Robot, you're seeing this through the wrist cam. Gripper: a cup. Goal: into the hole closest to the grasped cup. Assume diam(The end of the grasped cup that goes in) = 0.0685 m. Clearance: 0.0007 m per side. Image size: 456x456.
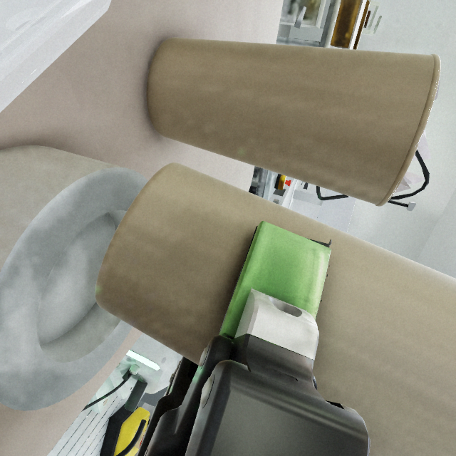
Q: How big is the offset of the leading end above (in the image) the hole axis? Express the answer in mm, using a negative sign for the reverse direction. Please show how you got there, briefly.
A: Leading end at x=139, y=232, hole at x=103, y=284
Gap along the axis ≈ 14.3 mm
Pushed straight in, it lands at x=110, y=222
Its miss has a component of 60.4 px toward the top of the picture
Scale that way ≈ 2.31 px/mm
Offset = 60.4 / 2.31 = 26.1 mm
Answer: 26.1
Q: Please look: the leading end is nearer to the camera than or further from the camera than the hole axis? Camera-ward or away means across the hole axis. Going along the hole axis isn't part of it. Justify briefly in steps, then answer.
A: Leading end at x=139, y=232, hole at x=103, y=284
Gap along the axis ≈ 14.3 mm
Pushed straight in, it lands at x=110, y=222
Its miss has a component of 17.4 px nearer to the camera
Scale that way ≈ 1.26 px/mm
Offset = 17.4 / 1.26 = 13.8 mm
Answer: Nearer
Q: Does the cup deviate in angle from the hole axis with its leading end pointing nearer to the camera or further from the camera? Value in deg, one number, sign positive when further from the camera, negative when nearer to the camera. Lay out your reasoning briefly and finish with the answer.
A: If it were straight, the cup would be seen about 61° from end-on
It's seen about 77° from end-on
Its back end leans 77 - 61 = 16° further from the camera, so its leading end points nearer to the camera
Answer: -16
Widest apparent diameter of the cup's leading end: 161 px
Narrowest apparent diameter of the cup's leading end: 38 px
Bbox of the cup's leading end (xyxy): [92, 160, 176, 304]
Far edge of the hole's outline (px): x=136, y=290
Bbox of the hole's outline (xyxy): [37, 210, 146, 362]
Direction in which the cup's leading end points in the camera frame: [-0.90, -0.44, -0.01]
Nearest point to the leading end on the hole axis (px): x=130, y=294
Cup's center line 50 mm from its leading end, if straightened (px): x=252, y=269
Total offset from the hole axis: 29.6 mm
